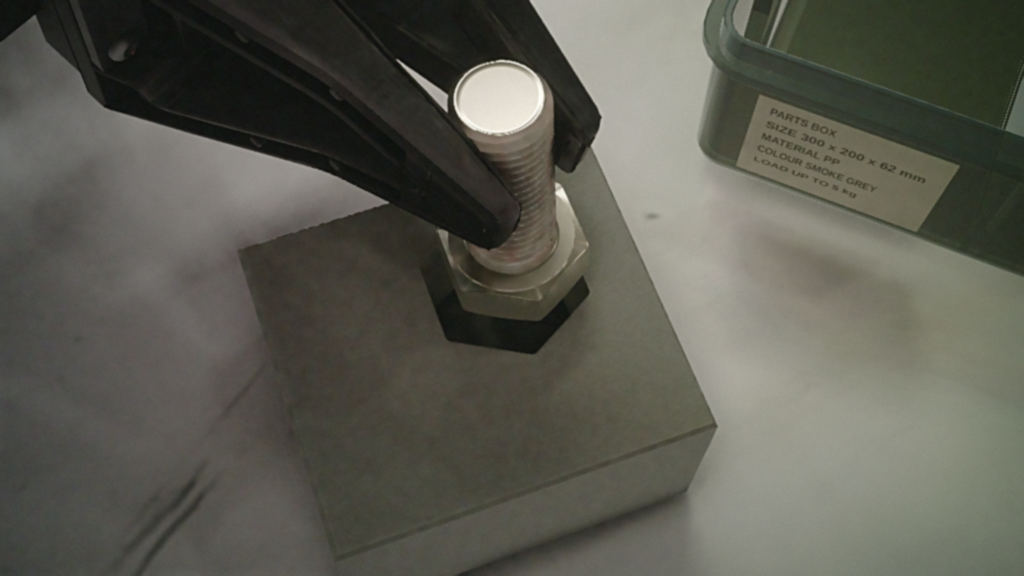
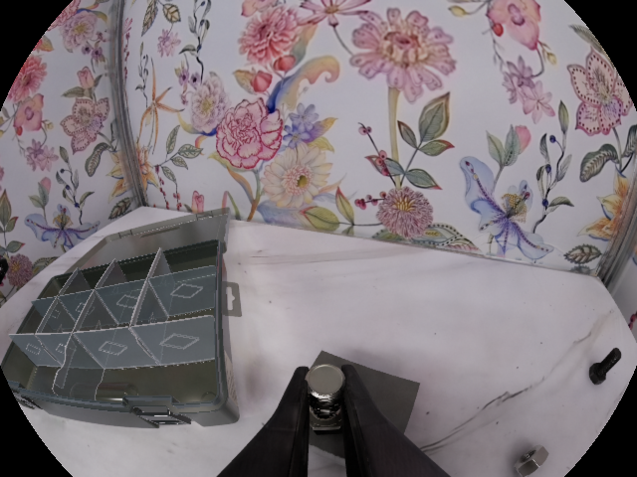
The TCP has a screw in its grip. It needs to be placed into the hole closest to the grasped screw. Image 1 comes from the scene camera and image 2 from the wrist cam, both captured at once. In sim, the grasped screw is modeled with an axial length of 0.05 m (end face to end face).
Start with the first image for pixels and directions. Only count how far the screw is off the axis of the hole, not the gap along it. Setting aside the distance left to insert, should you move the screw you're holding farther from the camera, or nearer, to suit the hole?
Nearer
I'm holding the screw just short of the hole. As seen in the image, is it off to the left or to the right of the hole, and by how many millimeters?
To the right, 1.6 mm
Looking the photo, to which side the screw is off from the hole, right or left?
Right
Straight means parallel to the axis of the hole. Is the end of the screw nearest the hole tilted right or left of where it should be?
right
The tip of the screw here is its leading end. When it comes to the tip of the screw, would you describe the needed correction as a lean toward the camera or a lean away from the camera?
Away
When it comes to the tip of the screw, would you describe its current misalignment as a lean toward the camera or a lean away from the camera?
Toward
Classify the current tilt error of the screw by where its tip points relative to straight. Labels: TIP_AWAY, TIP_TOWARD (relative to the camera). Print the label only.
TIP_TOWARD
